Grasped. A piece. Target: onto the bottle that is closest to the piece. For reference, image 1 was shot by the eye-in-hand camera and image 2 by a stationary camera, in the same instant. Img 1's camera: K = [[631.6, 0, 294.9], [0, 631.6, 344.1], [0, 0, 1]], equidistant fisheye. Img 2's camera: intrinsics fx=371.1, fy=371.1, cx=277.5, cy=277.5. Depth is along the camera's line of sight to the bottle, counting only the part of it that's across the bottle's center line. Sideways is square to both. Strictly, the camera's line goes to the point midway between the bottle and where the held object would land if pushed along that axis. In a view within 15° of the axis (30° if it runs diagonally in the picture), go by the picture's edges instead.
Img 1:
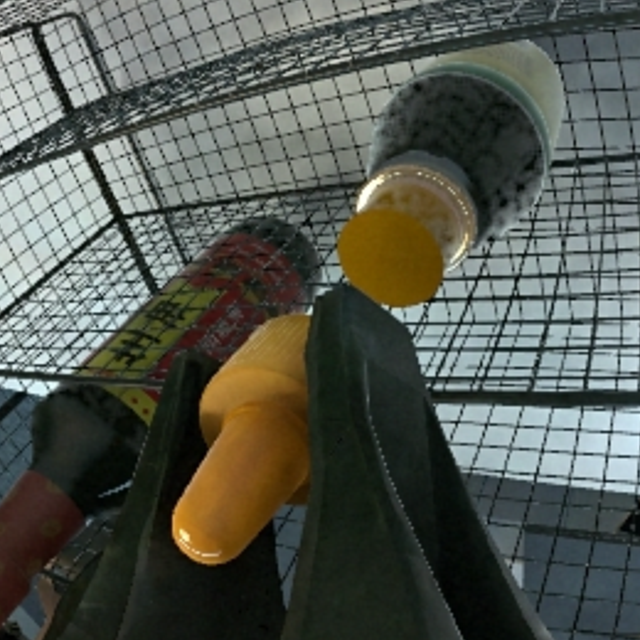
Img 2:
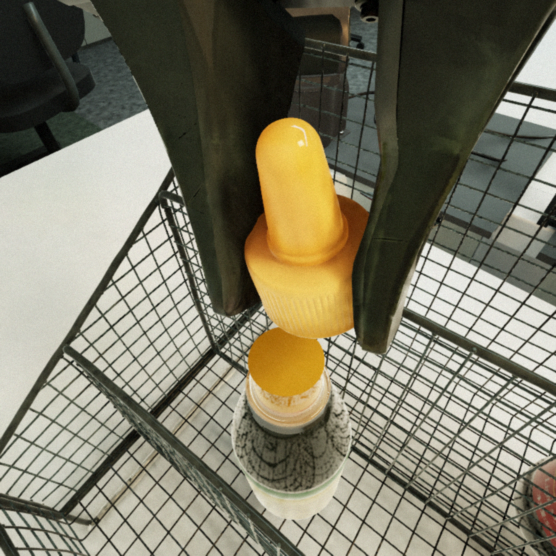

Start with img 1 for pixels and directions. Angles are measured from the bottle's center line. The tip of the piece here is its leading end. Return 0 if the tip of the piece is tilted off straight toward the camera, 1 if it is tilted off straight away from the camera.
1

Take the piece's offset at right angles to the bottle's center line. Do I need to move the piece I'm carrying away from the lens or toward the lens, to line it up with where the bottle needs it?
I need to move it toward the lens.

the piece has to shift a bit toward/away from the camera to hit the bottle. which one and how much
toward, 10.2 mm

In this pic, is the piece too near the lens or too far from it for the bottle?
Too far
